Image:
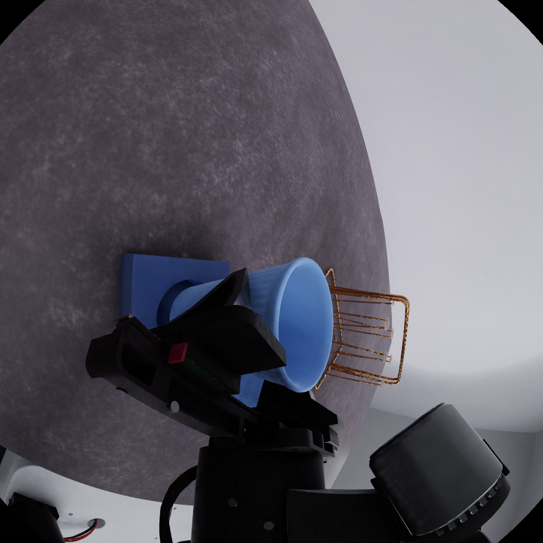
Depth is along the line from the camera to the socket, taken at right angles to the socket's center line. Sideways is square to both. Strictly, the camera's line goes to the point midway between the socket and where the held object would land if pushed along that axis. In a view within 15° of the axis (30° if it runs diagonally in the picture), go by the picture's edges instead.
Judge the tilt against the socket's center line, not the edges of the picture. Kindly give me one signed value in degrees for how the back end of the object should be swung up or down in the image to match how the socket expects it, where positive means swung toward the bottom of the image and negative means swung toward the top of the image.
+10°
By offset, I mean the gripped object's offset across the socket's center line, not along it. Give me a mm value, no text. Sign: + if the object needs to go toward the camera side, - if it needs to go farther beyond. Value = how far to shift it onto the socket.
3
